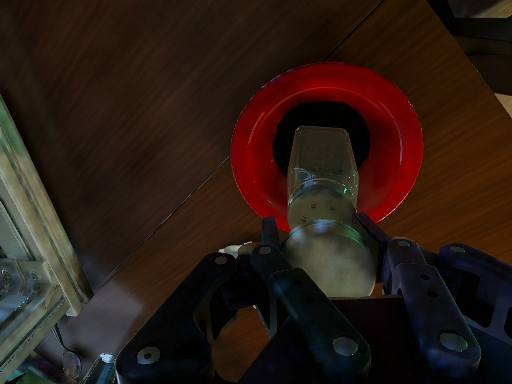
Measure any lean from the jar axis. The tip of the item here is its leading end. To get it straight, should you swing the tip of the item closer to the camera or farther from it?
closer

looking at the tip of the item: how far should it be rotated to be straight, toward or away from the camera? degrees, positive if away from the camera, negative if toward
-9°

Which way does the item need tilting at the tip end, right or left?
Right
